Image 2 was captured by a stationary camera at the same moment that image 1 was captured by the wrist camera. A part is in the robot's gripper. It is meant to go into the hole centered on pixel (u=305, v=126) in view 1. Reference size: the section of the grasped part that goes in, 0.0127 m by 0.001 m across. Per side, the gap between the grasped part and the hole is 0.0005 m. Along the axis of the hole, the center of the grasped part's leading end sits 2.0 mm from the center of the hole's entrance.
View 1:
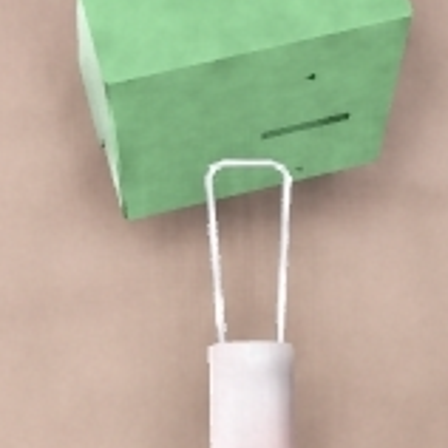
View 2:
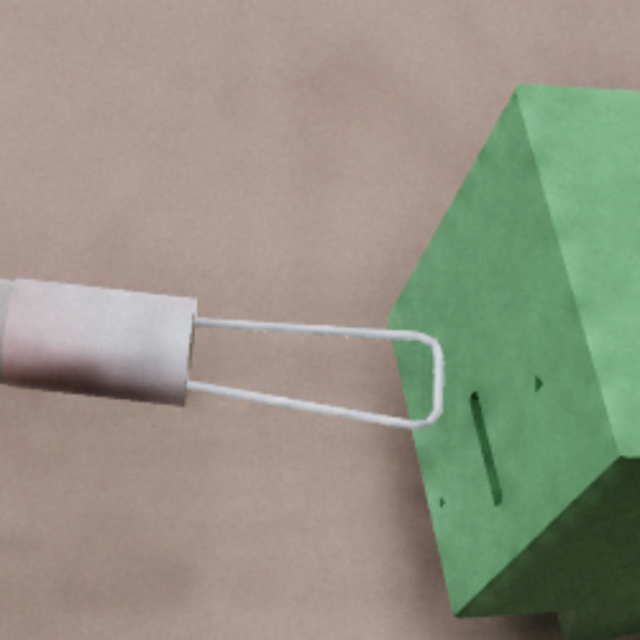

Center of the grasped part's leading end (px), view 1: (247, 159)
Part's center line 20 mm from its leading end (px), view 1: (250, 290)
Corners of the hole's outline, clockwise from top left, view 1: (261, 132), (350, 111), (349, 119), (260, 140)
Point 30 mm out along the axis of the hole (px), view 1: (366, 306)
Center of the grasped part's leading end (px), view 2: (443, 383)
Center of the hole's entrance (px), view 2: (485, 448)
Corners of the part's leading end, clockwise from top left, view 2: (445, 338), (442, 424), (440, 428), (443, 343)
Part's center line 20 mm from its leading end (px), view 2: (266, 363)
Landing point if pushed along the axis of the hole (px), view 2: (459, 383)
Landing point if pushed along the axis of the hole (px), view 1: (243, 147)

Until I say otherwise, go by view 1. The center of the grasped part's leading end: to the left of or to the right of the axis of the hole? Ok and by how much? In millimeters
9.7 mm left

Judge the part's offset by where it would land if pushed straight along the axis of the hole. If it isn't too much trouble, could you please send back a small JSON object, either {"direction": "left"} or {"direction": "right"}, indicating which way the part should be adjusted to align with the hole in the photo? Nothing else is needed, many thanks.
{"direction": "right"}

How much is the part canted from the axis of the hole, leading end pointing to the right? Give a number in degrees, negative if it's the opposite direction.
+15.5

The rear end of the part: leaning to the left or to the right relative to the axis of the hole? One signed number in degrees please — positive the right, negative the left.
-15.5

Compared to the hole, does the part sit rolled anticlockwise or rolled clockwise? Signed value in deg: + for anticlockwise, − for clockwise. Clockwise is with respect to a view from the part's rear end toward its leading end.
-0.8

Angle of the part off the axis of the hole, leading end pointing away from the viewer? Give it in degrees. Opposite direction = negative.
-6.9

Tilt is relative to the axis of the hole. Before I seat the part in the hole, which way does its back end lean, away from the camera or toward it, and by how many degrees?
Away from the camera, by 6.9 degrees.

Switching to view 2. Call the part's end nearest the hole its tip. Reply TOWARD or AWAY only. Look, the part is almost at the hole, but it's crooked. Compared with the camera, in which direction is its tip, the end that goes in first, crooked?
TOWARD

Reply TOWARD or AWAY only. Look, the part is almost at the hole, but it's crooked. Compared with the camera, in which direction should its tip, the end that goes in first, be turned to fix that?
AWAY
